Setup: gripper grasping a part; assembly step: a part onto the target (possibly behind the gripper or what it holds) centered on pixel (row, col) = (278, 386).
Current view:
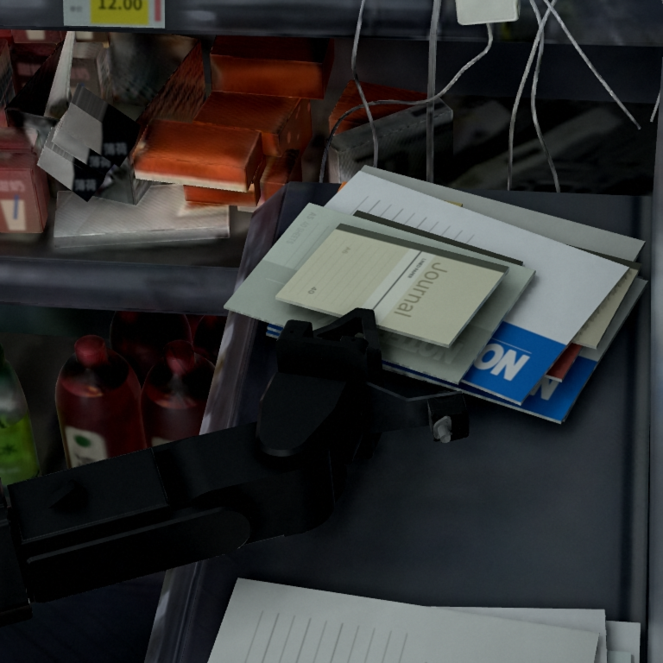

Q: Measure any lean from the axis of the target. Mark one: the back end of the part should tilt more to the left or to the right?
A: right
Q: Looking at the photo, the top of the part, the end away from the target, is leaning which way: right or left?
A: left
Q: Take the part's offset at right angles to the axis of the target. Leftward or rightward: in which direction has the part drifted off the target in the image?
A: Rightward
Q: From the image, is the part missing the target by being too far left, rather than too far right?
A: No
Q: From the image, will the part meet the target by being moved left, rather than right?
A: Yes
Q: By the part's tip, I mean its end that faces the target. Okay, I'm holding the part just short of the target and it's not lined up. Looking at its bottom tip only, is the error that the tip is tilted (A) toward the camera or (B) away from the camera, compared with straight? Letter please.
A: A
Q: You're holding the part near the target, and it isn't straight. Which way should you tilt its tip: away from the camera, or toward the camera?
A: away
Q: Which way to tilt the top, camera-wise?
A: Toward the camera.
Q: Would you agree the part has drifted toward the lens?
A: Yes
